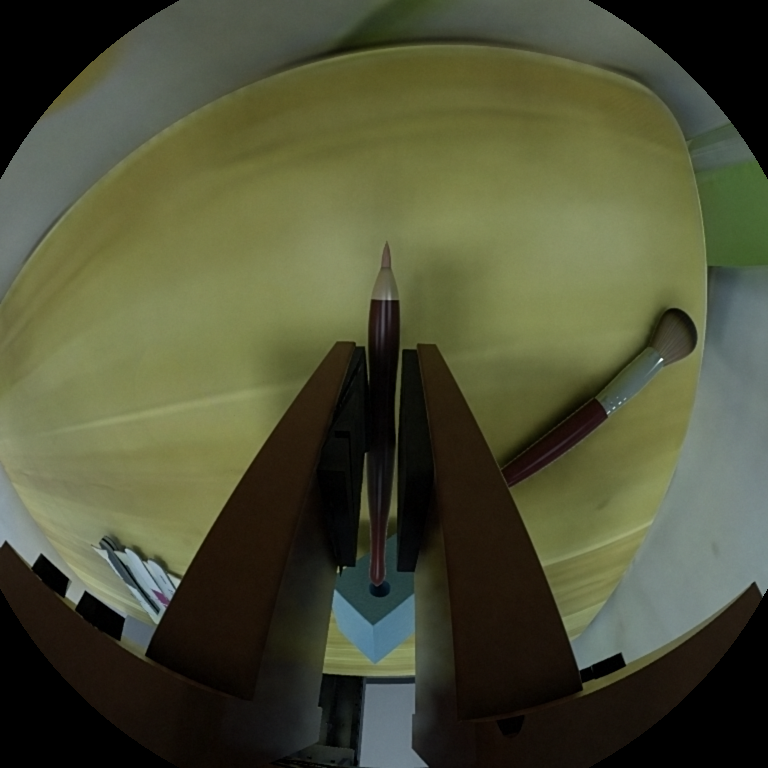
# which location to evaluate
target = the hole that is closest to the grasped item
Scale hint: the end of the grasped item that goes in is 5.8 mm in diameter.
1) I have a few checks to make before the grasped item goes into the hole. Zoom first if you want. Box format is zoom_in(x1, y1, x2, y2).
zoom_in(320, 550, 460, 690)
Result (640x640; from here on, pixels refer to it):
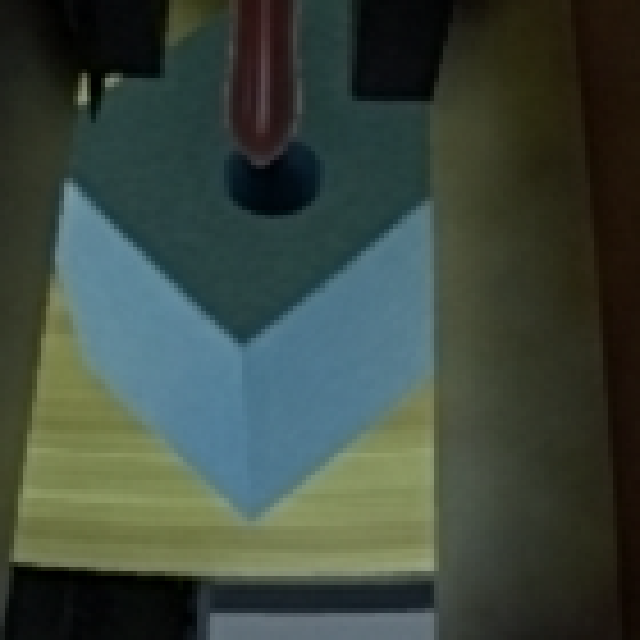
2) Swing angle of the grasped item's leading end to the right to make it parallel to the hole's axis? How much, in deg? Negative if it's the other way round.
1.1
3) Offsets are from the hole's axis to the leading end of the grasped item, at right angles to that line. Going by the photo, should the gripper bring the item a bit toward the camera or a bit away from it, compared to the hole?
A bit away from the camera, 9 mm.
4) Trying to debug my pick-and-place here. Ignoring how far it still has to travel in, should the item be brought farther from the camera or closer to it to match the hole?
Farther
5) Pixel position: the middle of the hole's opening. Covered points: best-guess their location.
(273, 175)
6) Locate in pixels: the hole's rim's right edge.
(324, 175)
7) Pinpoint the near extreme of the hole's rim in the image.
(273, 217)
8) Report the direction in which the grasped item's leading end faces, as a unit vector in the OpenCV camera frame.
[-0.03, 0.95, 0.31]
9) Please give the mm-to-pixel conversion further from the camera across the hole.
8.5
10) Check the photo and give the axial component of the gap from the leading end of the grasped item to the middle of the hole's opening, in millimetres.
18 mm
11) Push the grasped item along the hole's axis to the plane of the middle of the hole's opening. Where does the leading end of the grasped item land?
(262, 254)
